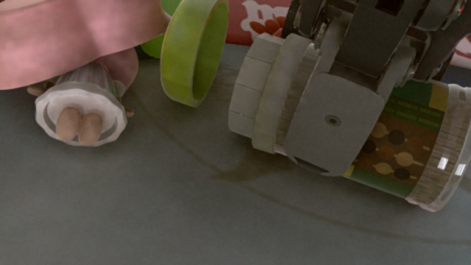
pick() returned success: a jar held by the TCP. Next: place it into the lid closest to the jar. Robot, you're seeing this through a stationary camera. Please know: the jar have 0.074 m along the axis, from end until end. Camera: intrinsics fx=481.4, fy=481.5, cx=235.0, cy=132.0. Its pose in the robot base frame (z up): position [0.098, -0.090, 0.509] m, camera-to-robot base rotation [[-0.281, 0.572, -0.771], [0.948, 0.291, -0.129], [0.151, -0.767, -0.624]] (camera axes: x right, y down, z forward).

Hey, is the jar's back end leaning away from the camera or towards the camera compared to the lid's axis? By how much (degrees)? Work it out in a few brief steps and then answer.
If it were straight, the jar would be seen about 82° from end-on
It's seen about 78° from end-on
Its back end leans 82 - 78 = 4° towards the camera, so its leading end points away from the camera
Answer: 4° towards

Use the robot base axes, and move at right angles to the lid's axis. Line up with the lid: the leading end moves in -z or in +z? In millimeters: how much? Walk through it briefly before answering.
Move down in the image ≈ -6.8 mm, along [0.53, 0.00, -0.85]
Move away from the camera ≈ 6.8 mm, along [-0.85, 0.00, -0.53]
z: -6.8 × -0.85 + 6.8 × -0.53 = 2.2 mm
Answer: 2.2 mm +z

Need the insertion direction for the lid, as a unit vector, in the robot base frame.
[0.00, -1.00, 0.00]

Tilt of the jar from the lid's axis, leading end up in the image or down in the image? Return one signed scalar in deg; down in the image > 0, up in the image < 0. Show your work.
Leading end at (247, 83)
50 mm back along its center line: (383, 128)
If it were straight, that would be at (384, 123)
The difference has a component of 4.7 px down in the image
At about 2.92 px/mm, that's 4.7 / 2.92 = 1.6 mm
Its back end leans asin(1.6 / 50) = 2° that way, so its leading end points up in the image
Answer: -2

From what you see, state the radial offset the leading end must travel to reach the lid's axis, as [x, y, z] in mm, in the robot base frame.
[-9.4, 0.0, 2.2]

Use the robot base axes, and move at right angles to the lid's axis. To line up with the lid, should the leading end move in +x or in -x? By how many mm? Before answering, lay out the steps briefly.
Move down in the image ≈ -6.8 mm, along [0.53, 0.00, -0.85]
Move away from the camera ≈ 6.8 mm, along [-0.85, 0.00, -0.53]
x: -6.8 × 0.53 + 6.8 × -0.85 = -9.4 mm
Answer: 9.4 mm -x

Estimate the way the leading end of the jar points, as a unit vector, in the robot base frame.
[-0.08, -1.00, -0.01]

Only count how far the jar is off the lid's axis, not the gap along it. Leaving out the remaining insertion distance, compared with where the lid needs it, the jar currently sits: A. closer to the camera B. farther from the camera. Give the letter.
A
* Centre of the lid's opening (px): (210, 52)
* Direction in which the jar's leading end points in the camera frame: [-0.92, -0.33, 0.20]
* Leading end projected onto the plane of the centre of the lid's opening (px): (201, 69)
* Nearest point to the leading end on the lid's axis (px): (255, 65)
